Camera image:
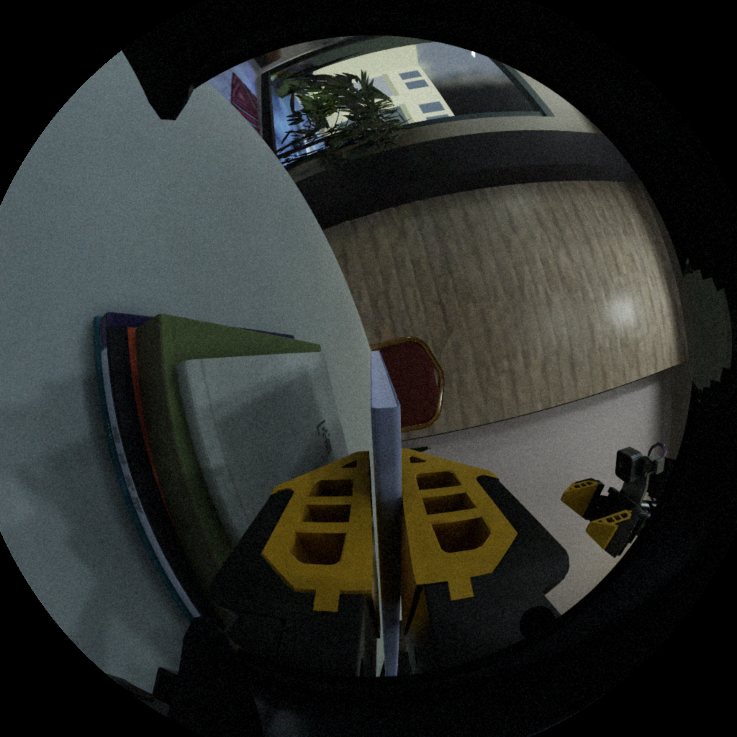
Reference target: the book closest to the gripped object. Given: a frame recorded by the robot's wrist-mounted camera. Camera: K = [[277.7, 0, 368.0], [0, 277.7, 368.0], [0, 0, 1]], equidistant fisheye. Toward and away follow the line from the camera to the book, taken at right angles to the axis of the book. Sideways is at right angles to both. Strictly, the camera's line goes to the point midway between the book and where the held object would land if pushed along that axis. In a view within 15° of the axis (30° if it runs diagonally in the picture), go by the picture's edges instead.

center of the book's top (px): (321, 509)
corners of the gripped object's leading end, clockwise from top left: (370, 350), (381, 562), (386, 697), (370, 408)
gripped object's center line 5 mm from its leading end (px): (388, 538)
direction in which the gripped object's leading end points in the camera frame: [-1.00, 0.05, 0.02]
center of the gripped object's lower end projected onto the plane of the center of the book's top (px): (319, 539)
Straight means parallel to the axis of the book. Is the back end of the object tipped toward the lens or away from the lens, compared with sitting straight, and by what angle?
Away from the lens, 16°
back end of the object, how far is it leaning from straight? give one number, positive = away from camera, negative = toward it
+16°
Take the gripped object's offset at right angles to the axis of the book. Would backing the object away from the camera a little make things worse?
No
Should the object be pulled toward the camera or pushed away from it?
pushed
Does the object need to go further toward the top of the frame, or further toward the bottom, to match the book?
Further toward the top
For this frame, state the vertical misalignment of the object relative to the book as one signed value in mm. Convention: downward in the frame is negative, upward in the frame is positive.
-20.8 mm
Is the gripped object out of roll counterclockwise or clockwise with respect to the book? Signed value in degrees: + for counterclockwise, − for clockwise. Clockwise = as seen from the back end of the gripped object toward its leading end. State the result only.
6
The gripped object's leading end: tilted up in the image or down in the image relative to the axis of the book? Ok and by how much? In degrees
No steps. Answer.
1° up
